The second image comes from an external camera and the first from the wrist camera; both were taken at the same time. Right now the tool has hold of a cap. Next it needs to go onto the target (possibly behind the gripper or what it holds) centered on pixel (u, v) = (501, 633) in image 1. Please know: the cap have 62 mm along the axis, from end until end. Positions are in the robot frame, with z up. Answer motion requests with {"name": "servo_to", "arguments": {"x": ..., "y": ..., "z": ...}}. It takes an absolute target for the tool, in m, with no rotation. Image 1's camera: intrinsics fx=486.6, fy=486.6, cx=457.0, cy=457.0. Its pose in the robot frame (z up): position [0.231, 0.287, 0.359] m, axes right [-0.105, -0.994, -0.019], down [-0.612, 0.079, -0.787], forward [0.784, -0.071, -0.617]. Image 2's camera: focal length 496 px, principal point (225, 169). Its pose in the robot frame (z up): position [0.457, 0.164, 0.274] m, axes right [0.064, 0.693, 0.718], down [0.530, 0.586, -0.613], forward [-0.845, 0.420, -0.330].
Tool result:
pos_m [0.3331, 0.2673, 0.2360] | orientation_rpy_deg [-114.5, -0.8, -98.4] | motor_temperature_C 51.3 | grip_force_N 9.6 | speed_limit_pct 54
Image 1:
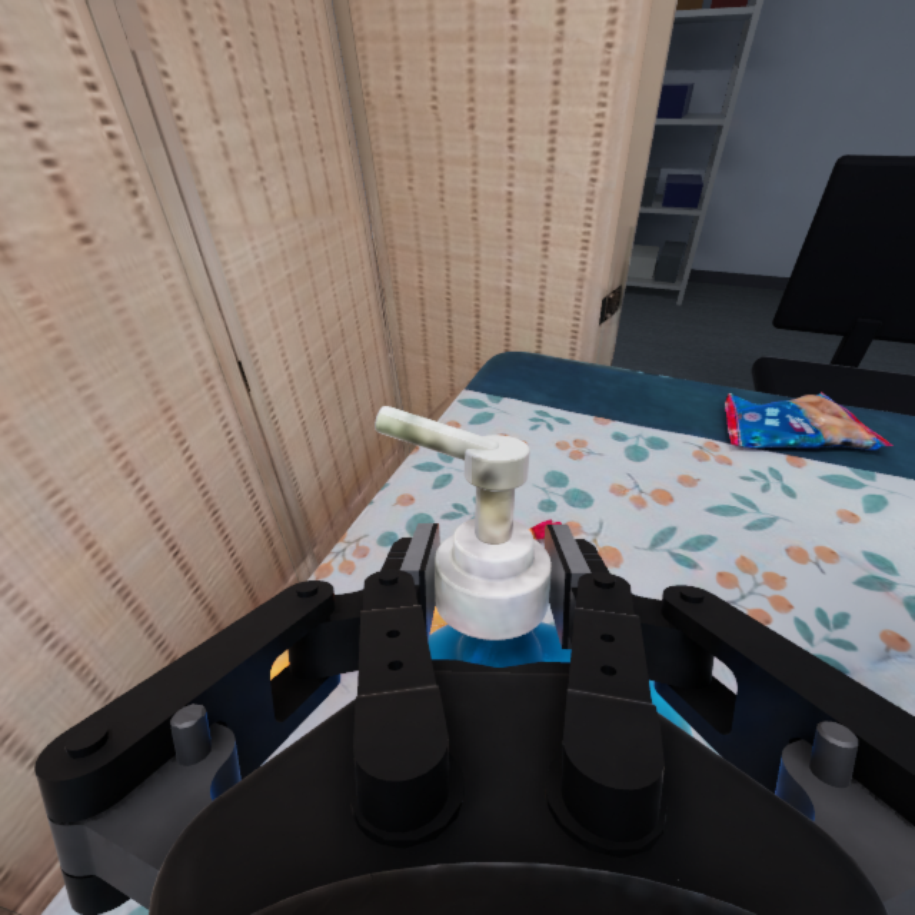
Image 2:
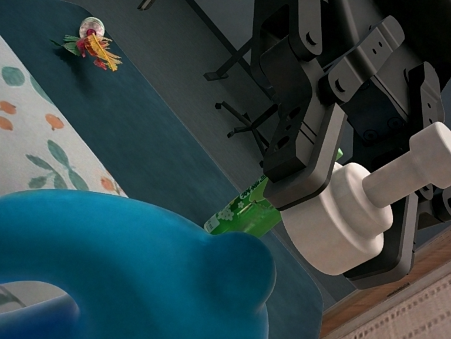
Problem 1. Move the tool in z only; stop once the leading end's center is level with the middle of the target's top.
{"name": "servo_to", "arguments": {"x": 0.3331, "y": 0.2673, "z": 0.2174}}
